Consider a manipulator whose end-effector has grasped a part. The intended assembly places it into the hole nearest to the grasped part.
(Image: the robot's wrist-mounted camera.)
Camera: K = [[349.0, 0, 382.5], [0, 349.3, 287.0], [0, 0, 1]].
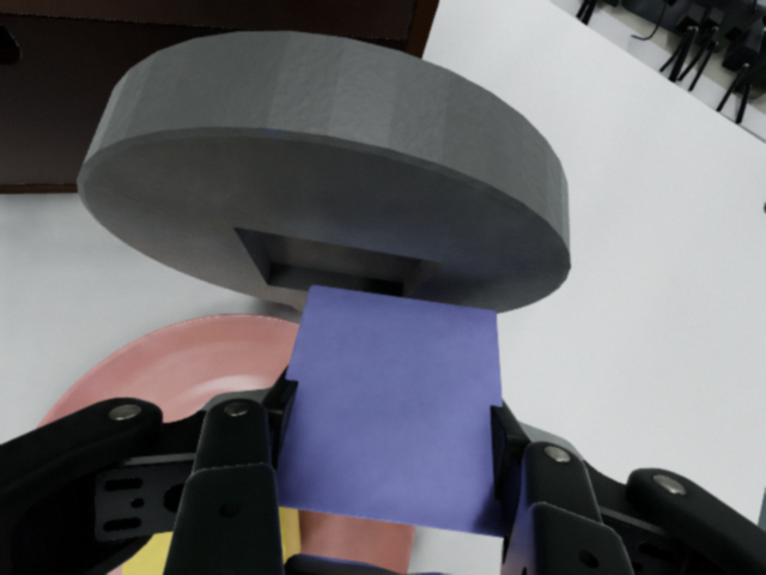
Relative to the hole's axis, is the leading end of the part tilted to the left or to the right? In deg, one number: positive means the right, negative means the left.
1
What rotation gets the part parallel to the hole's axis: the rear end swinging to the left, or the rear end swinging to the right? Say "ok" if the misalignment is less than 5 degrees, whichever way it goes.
ok
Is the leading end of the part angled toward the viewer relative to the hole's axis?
No
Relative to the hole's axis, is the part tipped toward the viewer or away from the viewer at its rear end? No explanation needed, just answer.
Toward
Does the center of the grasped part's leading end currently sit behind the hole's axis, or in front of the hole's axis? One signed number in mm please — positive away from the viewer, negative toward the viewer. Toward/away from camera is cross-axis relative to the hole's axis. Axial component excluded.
10.2
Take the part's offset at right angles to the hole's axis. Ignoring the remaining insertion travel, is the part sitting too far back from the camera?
Yes.
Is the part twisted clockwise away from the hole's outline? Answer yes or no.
No
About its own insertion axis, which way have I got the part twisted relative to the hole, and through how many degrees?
Counterclockwise, through 7 degrees.
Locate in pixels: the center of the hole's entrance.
(338, 276)
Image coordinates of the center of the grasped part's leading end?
(393, 336)
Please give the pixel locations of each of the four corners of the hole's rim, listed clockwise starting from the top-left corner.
(232, 226), (444, 263), (400, 305), (267, 285)
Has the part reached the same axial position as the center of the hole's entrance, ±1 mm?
No
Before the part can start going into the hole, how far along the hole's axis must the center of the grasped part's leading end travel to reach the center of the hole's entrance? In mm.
17.8 mm
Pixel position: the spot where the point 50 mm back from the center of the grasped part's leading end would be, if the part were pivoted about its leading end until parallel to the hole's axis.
(377, 480)
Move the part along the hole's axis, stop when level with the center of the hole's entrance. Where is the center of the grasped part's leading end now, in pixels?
(398, 291)
